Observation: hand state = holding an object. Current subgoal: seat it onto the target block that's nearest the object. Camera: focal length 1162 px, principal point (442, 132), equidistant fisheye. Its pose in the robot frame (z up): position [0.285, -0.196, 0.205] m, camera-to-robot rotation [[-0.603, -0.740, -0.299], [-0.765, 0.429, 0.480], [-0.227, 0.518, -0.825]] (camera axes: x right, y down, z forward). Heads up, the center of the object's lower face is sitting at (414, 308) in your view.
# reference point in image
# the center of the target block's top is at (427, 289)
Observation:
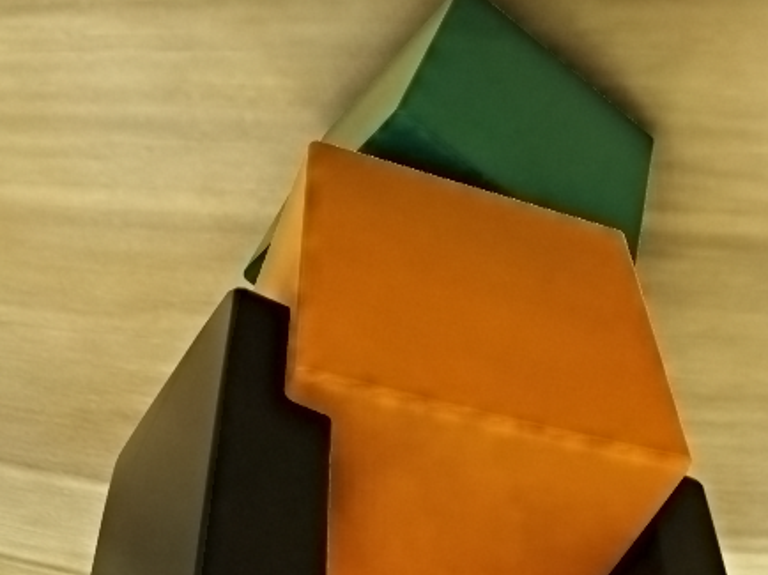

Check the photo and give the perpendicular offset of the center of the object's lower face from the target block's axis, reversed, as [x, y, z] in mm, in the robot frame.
[-1.6, 1.5, 0.0]

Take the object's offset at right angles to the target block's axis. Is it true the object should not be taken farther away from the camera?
No

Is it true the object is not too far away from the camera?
Yes

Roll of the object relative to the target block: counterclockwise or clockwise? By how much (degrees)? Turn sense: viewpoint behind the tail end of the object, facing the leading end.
Counterclockwise, 16.2 degrees

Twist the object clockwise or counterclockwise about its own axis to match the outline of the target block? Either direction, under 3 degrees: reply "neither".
Clockwise

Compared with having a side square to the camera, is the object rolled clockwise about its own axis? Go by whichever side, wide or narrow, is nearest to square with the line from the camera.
Yes

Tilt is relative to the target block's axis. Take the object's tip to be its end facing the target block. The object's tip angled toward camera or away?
away

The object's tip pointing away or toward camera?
away

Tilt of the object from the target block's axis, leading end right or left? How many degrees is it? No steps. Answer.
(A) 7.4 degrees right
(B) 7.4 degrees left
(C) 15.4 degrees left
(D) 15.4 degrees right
C

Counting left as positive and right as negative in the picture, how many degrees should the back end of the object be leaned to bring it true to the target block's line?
15.4°
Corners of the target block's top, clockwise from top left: (397, 107), (636, 297), (451, 434), (236, 278)
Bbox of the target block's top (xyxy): [236, 107, 636, 434]
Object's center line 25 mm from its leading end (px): (428, 547)
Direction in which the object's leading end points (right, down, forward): [-0.06, -0.52, 0.85]
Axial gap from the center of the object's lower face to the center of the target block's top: 5.3 mm
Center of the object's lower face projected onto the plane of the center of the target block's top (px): (429, 269)
